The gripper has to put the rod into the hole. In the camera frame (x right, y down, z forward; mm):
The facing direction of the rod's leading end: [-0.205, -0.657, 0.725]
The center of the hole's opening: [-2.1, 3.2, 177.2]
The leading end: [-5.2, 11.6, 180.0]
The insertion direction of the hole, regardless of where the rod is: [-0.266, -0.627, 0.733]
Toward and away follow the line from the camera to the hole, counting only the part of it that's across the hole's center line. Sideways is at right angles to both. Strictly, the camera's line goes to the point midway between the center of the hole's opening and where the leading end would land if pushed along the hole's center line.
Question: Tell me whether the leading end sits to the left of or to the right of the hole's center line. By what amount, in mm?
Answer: 5.8 mm left
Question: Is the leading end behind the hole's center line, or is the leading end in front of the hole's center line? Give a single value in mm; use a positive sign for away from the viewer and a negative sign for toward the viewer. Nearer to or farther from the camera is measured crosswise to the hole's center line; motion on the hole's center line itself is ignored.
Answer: +6.9
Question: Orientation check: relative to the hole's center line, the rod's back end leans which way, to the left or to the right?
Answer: Left
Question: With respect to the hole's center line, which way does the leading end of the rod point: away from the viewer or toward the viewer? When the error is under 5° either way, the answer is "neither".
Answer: neither
